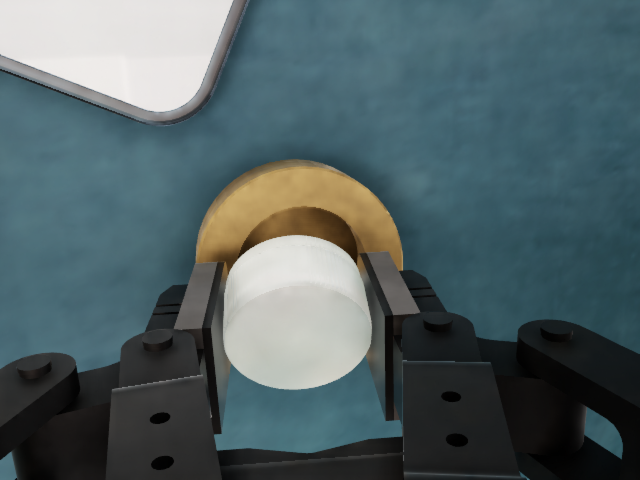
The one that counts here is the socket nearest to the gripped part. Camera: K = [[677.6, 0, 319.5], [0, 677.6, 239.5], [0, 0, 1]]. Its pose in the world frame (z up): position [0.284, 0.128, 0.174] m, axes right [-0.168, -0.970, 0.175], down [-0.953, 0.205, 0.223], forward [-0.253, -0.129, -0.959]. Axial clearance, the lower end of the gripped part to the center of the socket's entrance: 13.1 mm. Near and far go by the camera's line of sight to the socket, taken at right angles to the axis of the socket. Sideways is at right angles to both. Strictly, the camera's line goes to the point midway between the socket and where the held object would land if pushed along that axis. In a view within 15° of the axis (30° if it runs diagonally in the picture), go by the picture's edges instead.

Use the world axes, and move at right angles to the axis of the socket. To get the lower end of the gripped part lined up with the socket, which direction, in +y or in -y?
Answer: -y
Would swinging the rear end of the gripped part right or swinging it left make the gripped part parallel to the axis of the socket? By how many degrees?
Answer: Right, 14°
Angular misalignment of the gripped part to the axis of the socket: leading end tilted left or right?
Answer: Right
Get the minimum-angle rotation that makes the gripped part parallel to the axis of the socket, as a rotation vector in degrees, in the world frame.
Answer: [8, 23, 0]
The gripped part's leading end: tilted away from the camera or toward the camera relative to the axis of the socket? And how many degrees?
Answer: Toward, 20°
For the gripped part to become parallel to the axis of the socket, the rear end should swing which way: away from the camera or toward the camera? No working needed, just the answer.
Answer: Toward
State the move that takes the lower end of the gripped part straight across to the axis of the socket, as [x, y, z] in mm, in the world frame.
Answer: [-0.5, -4.0, 0.0]
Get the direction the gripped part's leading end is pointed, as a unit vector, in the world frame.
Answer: [0.39, -0.14, -0.91]
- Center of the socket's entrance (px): (302, 271)
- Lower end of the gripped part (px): (293, 288)
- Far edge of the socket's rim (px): (330, 326)
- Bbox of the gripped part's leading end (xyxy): [225, 234, 360, 336]
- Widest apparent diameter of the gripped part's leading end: 135 px
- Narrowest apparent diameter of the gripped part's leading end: 101 px
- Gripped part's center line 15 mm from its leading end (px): (298, 336)
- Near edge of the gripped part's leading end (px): (261, 241)
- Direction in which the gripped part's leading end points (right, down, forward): [-0.09, -0.61, 0.79]
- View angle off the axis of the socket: 18°
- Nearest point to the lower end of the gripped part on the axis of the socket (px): (311, 287)
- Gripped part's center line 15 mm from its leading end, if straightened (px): (303, 310)
